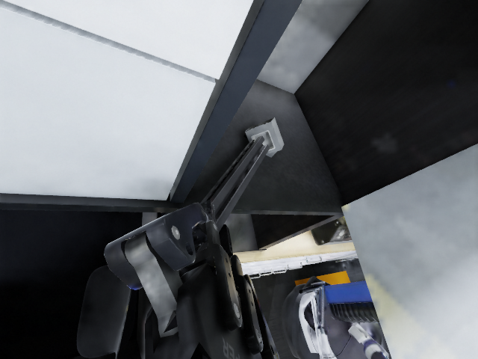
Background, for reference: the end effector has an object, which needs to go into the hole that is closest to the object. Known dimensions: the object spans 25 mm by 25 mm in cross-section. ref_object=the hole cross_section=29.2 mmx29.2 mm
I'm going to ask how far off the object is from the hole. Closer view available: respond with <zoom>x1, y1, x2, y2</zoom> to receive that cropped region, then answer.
<zoom>220, 90, 320, 190</zoom>
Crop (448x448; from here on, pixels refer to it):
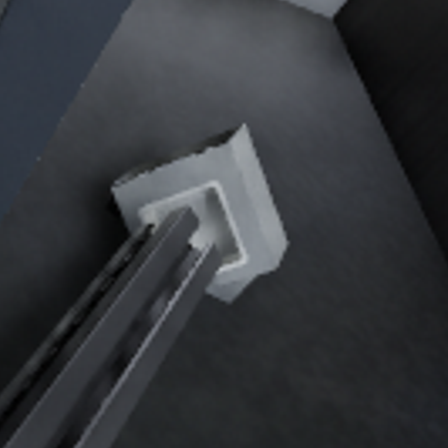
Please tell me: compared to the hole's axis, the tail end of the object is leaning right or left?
left
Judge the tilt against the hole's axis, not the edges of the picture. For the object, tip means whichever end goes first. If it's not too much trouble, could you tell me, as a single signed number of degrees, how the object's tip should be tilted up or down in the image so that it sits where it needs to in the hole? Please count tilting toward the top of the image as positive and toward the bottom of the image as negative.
-9°
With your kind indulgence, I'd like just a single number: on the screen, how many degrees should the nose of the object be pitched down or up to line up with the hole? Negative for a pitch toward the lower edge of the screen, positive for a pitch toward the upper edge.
-9°
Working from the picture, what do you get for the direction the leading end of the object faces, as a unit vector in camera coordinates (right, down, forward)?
[0.39, -0.57, 0.72]
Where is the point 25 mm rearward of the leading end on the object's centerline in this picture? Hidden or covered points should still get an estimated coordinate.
[154, 279]
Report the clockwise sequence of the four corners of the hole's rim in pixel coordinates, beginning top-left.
[142, 211], [215, 185], [243, 259], [171, 282]
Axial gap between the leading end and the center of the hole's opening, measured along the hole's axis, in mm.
Hard to tell from this far: probably 0 to 19 mm. A closer look would settle it.
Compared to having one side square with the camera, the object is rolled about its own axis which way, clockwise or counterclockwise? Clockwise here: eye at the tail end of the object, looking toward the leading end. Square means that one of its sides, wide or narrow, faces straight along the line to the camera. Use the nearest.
clockwise
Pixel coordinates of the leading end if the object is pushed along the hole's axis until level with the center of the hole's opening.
[187, 234]
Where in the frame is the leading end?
[178, 246]
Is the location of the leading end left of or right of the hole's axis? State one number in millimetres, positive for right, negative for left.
-2
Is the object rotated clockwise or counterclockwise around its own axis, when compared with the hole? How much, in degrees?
9° counterclockwise
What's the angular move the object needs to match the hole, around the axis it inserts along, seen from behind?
9 degrees clockwise
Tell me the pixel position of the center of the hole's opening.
[192, 235]
